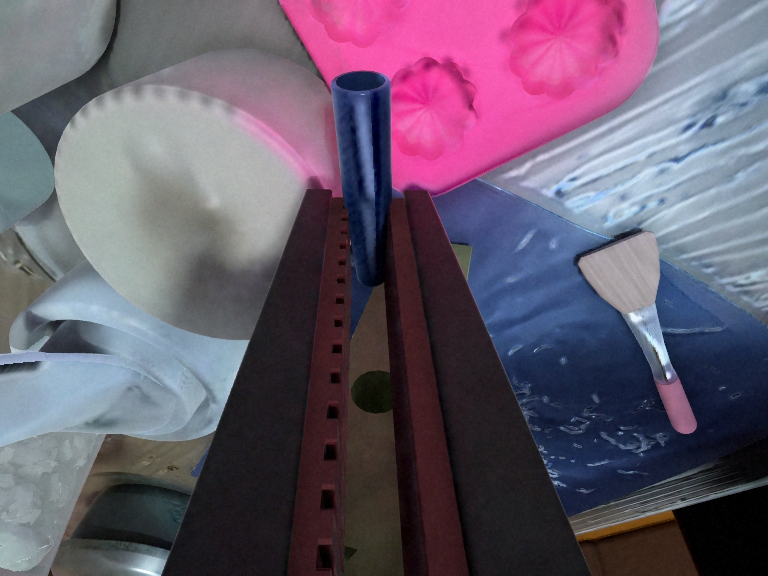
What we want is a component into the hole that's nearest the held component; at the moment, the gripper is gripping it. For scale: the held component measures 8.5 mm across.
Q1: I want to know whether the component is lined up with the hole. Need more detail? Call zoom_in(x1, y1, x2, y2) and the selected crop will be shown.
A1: zoom_in(250, 60, 600, 410)
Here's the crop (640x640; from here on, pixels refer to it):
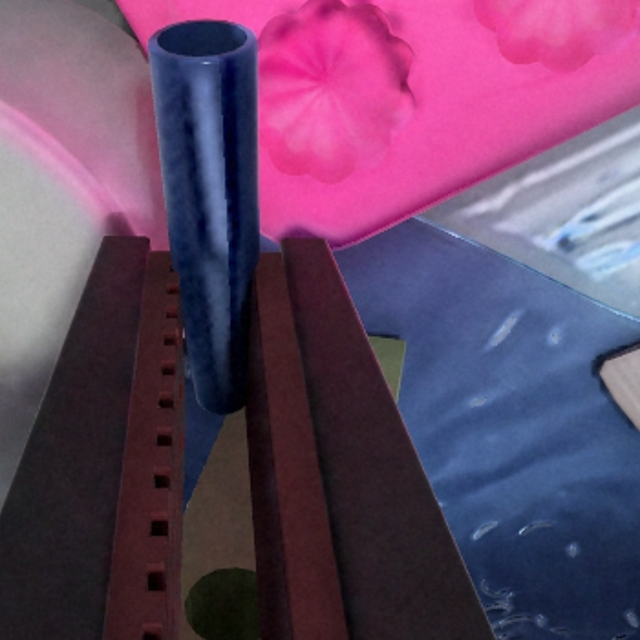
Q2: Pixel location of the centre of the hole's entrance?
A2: x=232, y=605
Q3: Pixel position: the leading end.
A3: x=223, y=400
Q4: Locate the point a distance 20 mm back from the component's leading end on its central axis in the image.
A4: x=215, y=256
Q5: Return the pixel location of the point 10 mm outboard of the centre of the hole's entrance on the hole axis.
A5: x=231, y=557
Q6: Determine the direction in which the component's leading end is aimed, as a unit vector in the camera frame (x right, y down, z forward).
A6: [0.02, 0.68, 0.73]
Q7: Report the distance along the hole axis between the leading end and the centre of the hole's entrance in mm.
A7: 32 mm
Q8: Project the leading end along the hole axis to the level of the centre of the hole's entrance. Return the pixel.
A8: x=228, y=579
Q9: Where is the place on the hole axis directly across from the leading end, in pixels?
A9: x=228, y=425
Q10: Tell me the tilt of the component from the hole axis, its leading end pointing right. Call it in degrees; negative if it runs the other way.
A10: +1
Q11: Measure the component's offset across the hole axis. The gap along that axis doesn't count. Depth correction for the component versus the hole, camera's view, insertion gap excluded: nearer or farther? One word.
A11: nearer
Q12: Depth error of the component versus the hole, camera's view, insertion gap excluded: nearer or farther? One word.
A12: farther
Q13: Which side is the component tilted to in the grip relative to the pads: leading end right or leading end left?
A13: right
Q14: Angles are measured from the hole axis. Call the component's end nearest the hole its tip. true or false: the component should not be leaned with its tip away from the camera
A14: true
